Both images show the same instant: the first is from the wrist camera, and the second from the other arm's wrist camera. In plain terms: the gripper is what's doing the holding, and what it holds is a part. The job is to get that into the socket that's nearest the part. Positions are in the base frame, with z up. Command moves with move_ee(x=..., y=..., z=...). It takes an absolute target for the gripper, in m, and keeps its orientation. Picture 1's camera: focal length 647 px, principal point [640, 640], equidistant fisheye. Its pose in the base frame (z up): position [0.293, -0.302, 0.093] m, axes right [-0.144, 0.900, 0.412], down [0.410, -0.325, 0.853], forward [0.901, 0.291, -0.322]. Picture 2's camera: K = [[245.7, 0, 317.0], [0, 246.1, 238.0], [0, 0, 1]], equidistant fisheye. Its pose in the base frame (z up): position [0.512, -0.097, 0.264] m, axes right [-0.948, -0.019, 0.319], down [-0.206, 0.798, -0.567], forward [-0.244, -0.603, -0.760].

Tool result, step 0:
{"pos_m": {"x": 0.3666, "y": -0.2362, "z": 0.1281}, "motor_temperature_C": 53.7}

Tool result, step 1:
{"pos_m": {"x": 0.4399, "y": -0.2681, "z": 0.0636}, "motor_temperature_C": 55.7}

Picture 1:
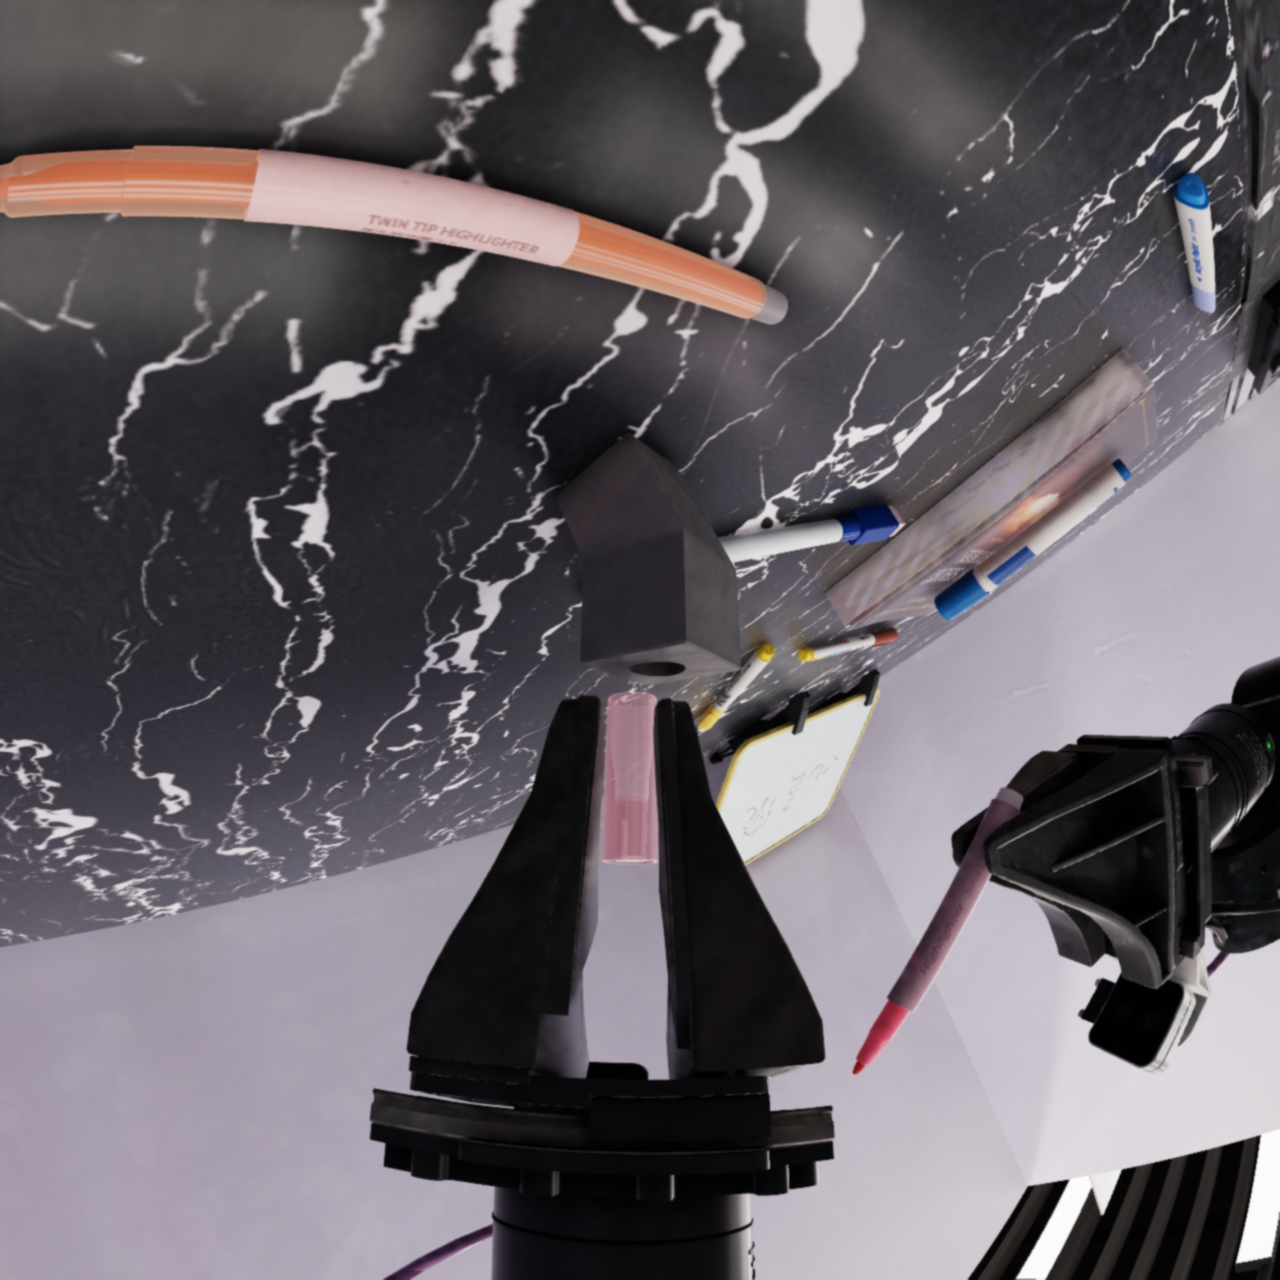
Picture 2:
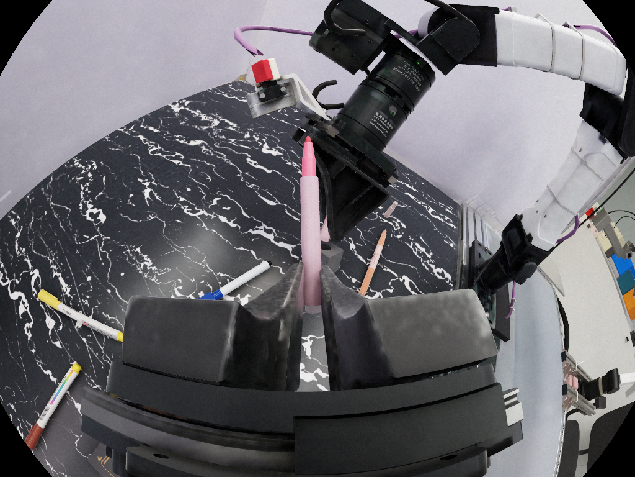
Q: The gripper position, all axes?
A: {"x": 0.4399, "y": -0.2681, "z": 0.0636}
